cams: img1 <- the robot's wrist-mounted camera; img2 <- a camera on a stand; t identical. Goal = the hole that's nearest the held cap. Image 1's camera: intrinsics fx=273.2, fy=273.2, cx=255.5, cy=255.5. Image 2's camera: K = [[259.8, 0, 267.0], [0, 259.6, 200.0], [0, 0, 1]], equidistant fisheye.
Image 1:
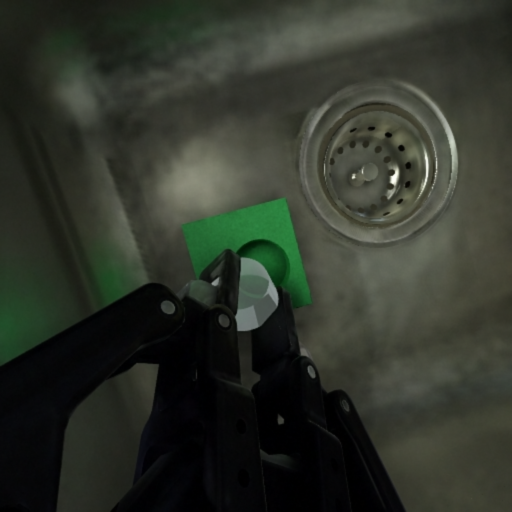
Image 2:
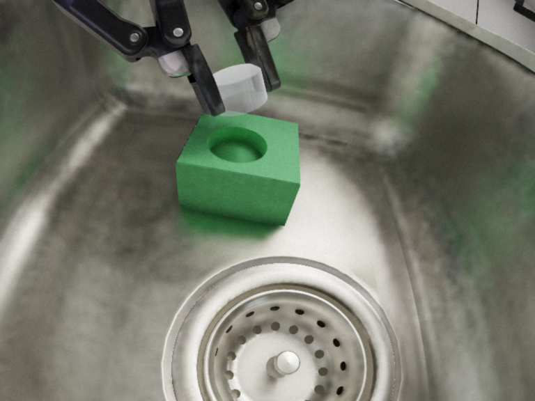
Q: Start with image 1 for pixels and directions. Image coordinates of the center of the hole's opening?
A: x=260, y=269
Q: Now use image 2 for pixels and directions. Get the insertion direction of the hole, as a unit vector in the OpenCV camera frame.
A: [-0.18, 0.66, 0.73]
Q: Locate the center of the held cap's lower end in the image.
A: x=241, y=102
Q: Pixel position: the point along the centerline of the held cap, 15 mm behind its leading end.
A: x=234, y=78
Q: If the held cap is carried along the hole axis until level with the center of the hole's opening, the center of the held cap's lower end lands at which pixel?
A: x=237, y=130
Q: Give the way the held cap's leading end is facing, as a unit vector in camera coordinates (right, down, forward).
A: [0.20, 0.65, 0.73]
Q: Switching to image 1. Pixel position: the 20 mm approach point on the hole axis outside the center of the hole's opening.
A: x=264, y=273
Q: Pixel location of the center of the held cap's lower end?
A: x=240, y=284
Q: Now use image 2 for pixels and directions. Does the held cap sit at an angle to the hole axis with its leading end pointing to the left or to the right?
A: right
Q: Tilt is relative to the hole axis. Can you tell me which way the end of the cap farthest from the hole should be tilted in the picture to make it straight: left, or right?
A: Right
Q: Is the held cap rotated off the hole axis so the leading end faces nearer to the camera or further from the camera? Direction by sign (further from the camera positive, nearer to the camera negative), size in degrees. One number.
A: 0
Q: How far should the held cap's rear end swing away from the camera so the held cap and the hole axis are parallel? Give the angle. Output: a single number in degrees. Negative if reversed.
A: 0
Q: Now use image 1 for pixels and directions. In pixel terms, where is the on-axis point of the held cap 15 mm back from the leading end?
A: x=245, y=301
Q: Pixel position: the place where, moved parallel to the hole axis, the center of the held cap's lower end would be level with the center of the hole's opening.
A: x=239, y=279
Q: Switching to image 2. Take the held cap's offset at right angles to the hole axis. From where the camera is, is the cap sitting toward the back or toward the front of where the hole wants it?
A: back
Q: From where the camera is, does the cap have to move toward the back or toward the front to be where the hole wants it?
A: front
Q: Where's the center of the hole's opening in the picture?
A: x=237, y=143
